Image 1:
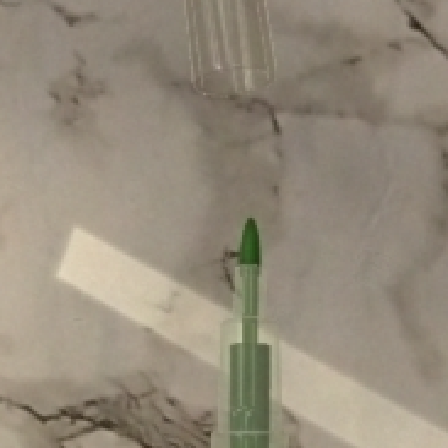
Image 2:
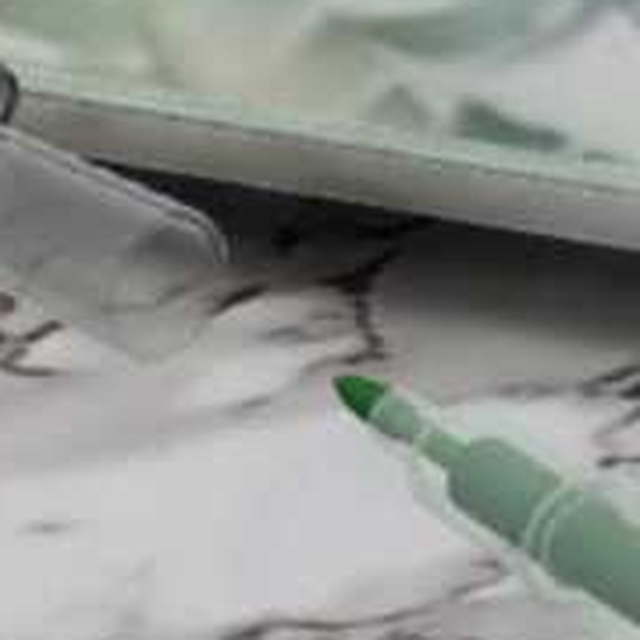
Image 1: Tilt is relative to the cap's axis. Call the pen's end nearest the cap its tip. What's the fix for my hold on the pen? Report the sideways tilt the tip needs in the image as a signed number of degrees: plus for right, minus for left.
-8°
